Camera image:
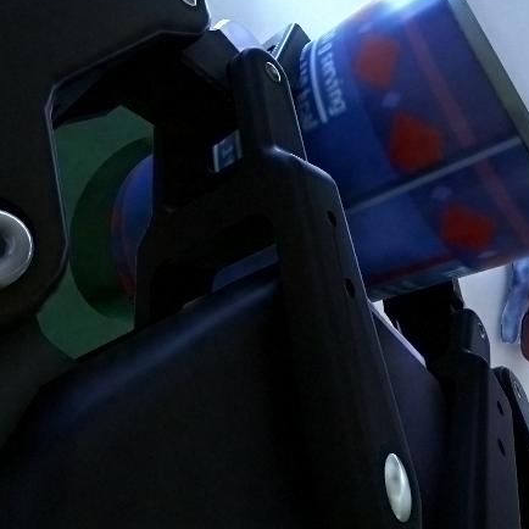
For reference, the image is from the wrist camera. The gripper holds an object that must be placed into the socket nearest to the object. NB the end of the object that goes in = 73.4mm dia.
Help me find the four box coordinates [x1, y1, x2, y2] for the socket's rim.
[68, 134, 230, 323]
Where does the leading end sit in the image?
(205, 238)
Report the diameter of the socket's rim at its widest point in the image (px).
197
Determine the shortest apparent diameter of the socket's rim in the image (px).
153
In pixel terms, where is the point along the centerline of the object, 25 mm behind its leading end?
(252, 215)
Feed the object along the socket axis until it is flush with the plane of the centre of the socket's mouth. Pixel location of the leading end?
(157, 228)
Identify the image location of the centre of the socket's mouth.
(165, 225)
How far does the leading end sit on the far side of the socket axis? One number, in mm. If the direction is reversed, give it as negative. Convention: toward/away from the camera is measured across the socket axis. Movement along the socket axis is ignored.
-3
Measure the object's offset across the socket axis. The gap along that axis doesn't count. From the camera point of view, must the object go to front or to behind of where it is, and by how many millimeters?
To behind, 3 mm
